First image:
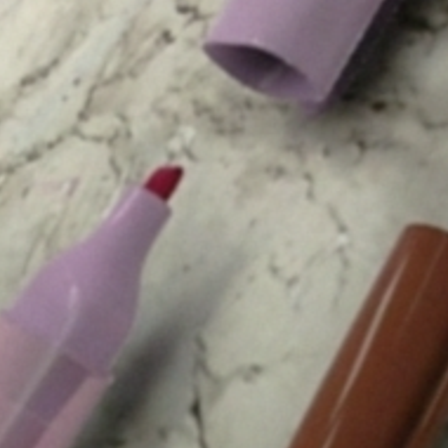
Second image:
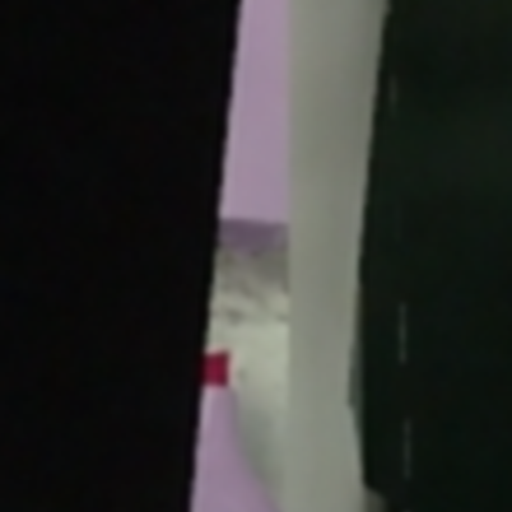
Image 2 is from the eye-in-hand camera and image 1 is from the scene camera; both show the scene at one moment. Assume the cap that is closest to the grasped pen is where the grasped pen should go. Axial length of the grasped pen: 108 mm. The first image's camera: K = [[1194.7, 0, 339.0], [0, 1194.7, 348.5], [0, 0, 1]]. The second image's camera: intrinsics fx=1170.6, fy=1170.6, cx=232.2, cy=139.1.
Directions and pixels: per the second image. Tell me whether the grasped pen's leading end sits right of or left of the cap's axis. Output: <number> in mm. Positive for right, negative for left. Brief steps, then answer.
Leading end at [215, 348], cap at [252, 234]
Gap along the axis ≈ 17.5 mm
Pushed straight in, it lands at [224, 228]
Its miss has a component of 28.7 px left
Scale that way ≈ 6.89 px/mm
Offset = 28.7 / 6.89 = 4.2 mm
=> -4.2

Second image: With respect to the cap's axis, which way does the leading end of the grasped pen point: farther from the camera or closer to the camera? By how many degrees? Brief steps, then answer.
If it were straight, the grasped pen would be seen about 80° from end-on
It's seen about 77° from end-on
Its rear end leans 80 - 77 = 3° closer to the camera, so its leading end points farther from the camera
=> Farther, 3°

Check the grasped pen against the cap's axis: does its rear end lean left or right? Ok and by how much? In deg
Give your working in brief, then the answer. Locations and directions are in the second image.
Leading end at [215, 348]
10 mm back along its center line: [210, 421]
If it were straight, that would be at [210, 422]
The difference has a component of 0.0 px right
At about 7.37 px/mm, that's 0.0 / 7.37 = 0.0 mm
Its rear end leans asin(0.0 / 10) = 0° that way
=> 0°
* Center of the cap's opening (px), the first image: [261, 72]
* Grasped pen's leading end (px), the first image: [175, 165]
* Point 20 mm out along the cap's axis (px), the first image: [191, 191]
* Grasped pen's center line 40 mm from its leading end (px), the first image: [18, 400]
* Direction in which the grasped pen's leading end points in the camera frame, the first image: [0.53, -0.84, 0.14]
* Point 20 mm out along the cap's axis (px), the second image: [244, 372]
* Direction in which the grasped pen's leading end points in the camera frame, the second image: [0.07, -0.91, 0.40]
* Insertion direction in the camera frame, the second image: [0.07, -0.93, 0.35]
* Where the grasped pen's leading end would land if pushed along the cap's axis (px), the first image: [236, 63]

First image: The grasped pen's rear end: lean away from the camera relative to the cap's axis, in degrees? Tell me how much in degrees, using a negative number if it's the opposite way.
-1

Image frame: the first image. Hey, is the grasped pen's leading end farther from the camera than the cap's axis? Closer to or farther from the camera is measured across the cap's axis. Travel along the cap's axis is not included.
Yes

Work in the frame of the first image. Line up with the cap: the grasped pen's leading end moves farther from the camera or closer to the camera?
Closer
